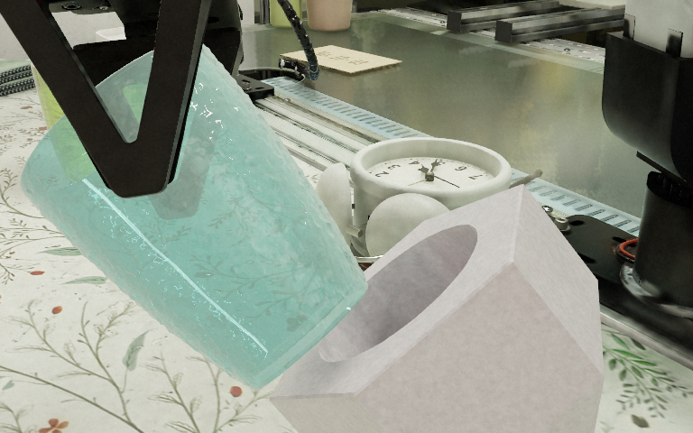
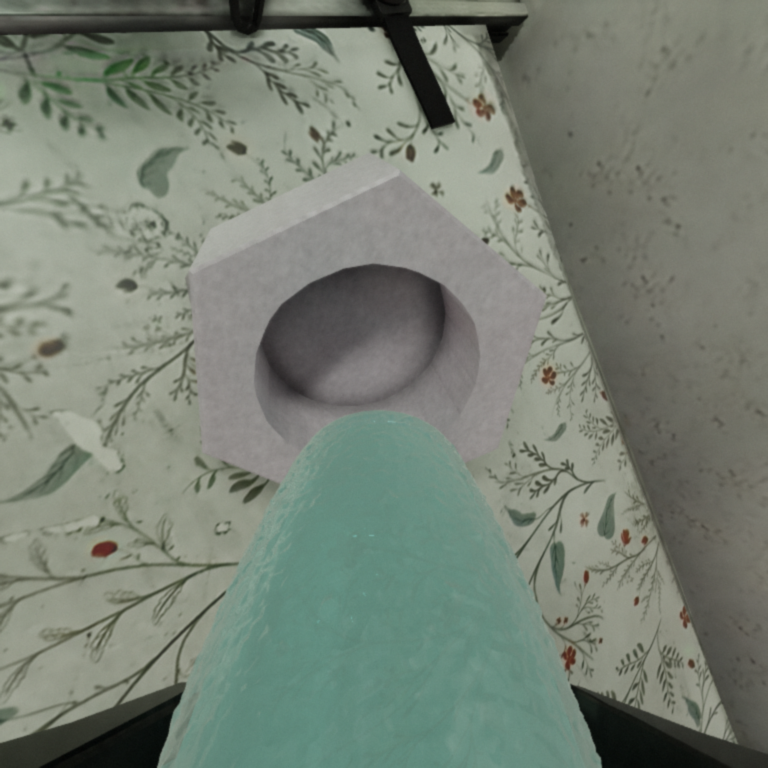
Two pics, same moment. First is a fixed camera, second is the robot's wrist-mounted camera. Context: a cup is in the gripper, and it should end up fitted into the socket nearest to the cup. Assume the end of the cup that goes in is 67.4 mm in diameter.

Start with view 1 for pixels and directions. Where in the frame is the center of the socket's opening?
[396, 289]
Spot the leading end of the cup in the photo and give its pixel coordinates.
[313, 338]
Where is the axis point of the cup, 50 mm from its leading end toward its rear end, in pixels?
[214, 227]
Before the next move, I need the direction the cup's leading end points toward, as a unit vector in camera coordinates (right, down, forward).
[0.67, 0.75, 0.00]
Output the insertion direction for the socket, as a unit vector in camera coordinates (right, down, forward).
[0.63, 0.76, 0.17]
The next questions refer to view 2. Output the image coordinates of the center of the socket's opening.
[371, 376]
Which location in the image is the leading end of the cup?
[378, 473]
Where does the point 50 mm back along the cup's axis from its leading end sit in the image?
[378, 618]
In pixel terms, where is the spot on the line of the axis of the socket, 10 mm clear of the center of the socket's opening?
[377, 393]
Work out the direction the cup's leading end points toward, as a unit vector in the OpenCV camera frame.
[-0.01, -0.52, 0.85]
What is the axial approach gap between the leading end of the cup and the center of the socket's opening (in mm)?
7.6 mm
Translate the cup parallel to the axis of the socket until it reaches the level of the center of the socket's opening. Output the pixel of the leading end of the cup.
[374, 458]
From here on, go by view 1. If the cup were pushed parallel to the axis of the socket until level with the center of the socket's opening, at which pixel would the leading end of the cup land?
[327, 354]
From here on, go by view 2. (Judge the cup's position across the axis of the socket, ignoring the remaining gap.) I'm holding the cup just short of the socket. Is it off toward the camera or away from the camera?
It's off away from the camera.
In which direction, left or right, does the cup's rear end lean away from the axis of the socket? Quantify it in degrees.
left, 10°
